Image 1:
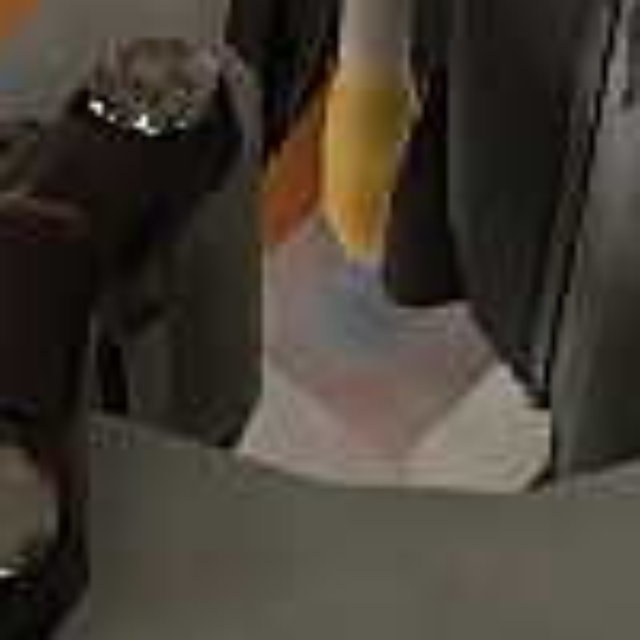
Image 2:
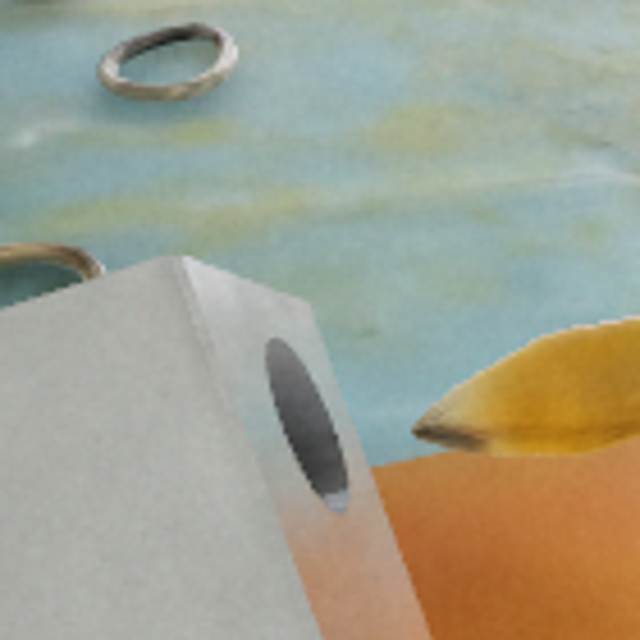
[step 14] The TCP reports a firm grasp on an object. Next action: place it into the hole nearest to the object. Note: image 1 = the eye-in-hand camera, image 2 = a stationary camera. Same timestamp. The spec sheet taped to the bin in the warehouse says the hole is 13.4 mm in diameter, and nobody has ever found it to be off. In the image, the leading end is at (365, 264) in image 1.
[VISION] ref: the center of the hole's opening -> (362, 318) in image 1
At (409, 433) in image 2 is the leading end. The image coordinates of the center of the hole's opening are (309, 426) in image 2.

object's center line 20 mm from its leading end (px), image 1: (372, 143)
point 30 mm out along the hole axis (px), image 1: (367, 171)
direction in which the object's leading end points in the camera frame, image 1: [-0.02, 0.61, 0.80]
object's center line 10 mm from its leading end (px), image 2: (545, 401)
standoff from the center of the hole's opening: 5.8 mm
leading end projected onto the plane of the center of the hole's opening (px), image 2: (330, 461)
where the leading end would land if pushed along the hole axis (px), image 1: (364, 290)
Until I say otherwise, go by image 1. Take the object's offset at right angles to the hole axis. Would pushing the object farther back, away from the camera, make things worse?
Yes
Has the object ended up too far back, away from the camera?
Yes
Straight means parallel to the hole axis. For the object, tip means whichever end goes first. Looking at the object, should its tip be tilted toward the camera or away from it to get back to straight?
away
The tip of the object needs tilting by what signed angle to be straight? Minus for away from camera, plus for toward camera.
-8°
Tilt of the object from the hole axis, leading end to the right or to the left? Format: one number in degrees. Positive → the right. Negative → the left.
-1
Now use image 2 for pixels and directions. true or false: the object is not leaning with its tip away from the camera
true
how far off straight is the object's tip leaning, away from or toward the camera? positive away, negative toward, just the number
-4°
